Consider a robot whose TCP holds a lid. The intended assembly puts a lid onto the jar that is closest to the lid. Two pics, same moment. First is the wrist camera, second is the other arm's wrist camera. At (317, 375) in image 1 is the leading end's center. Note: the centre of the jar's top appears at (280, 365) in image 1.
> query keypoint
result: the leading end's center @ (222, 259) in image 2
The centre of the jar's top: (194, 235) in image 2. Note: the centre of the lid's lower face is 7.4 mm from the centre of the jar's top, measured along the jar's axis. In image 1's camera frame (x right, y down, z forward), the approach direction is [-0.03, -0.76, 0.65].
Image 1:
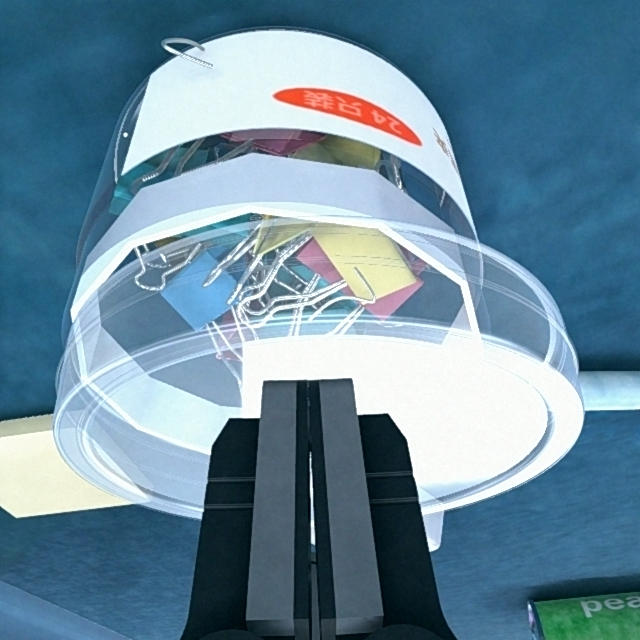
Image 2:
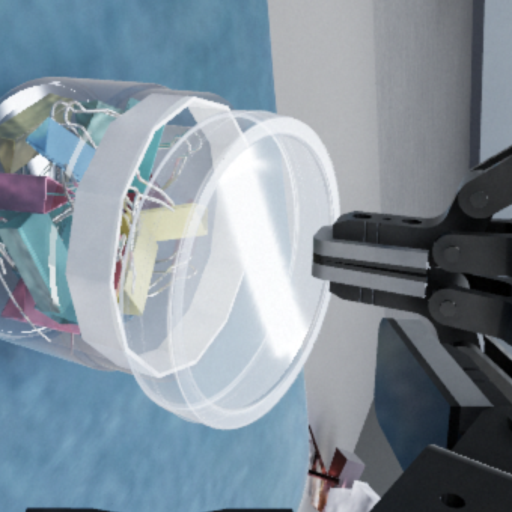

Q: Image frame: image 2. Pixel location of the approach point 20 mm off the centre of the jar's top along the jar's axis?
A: (249, 245)
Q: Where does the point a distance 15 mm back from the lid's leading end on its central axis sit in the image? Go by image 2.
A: (259, 269)
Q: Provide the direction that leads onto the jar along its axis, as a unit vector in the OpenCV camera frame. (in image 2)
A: [-0.87, -0.10, 0.49]
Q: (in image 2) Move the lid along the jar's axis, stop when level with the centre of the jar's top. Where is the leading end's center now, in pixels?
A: (203, 255)
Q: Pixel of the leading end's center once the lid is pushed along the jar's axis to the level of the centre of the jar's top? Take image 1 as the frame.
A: (316, 348)
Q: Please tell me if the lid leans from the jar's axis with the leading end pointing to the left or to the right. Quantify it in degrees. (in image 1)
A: 0°
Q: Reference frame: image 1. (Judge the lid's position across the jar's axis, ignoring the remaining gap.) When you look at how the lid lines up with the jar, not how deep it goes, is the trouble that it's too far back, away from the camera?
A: No
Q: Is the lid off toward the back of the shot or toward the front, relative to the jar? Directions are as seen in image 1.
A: Toward the front
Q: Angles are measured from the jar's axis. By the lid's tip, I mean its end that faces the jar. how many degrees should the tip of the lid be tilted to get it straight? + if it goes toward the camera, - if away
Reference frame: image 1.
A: -7°
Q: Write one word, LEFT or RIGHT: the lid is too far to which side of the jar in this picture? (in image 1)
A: RIGHT
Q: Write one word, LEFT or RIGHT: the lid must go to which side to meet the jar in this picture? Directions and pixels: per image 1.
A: LEFT
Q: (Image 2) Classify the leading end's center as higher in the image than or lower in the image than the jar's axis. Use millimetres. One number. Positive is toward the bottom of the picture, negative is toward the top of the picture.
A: 6.0
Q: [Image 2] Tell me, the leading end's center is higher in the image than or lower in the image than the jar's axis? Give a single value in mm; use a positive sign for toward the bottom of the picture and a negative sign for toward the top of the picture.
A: 6.0
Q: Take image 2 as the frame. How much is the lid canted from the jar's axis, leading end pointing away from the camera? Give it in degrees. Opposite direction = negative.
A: 7
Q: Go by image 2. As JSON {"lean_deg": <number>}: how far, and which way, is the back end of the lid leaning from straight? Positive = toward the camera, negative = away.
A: {"lean_deg": 7}
